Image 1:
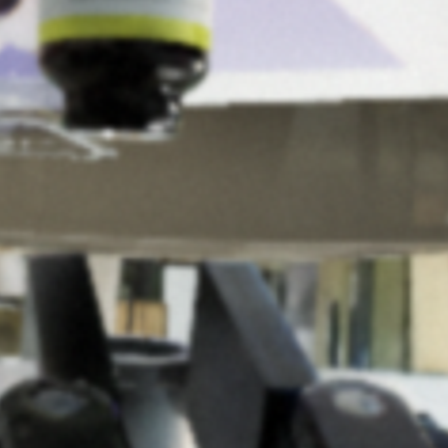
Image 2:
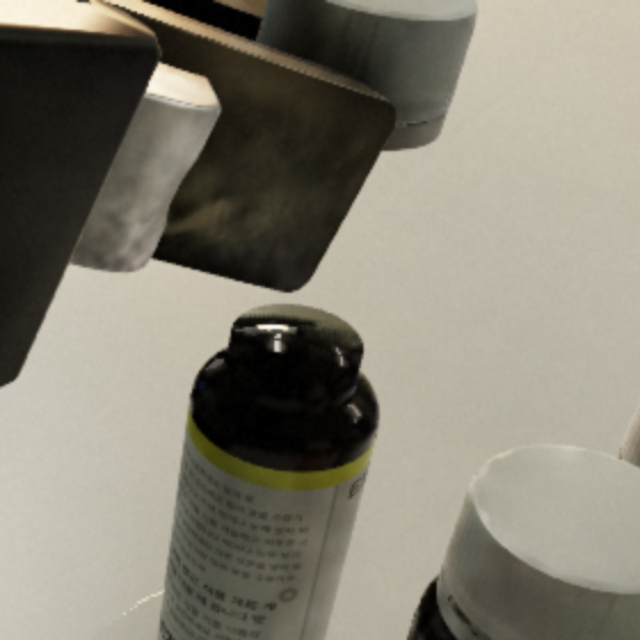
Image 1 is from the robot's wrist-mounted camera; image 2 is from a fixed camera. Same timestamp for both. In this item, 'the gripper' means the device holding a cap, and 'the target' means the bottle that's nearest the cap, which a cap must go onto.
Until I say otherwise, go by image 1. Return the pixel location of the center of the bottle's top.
x=121, y=133
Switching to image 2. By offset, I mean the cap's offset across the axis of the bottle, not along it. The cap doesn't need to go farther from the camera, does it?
No, it doesn't.
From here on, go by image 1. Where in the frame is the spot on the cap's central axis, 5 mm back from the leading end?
x=122, y=383
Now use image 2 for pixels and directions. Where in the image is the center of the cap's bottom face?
x=341, y=110
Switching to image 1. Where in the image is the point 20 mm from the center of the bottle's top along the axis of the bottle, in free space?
x=114, y=281
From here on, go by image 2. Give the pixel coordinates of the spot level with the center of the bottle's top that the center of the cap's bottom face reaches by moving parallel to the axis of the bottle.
x=299, y=328
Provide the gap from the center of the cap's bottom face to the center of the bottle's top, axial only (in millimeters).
28.7 mm
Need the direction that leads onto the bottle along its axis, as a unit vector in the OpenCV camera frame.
[-0.02, 0.79, 0.61]
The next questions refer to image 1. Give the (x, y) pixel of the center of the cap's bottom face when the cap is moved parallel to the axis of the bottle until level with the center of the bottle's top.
x=133, y=134
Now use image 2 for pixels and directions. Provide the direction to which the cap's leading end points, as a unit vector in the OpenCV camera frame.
[-0.12, 0.81, 0.57]
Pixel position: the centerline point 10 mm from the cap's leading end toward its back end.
x=367, y=20
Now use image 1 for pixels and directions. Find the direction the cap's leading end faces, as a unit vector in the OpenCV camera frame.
[0.05, -1.00, 0.00]
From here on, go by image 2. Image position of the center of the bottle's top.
x=296, y=339
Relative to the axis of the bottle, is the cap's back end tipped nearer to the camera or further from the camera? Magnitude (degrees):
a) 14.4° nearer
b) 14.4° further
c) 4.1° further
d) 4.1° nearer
c
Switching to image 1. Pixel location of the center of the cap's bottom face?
x=124, y=346
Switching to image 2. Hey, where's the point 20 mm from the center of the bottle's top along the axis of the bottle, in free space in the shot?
x=325, y=192
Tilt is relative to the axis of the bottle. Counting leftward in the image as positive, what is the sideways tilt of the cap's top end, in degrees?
-4.9°
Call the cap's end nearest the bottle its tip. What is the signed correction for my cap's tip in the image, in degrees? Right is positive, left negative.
4.9°
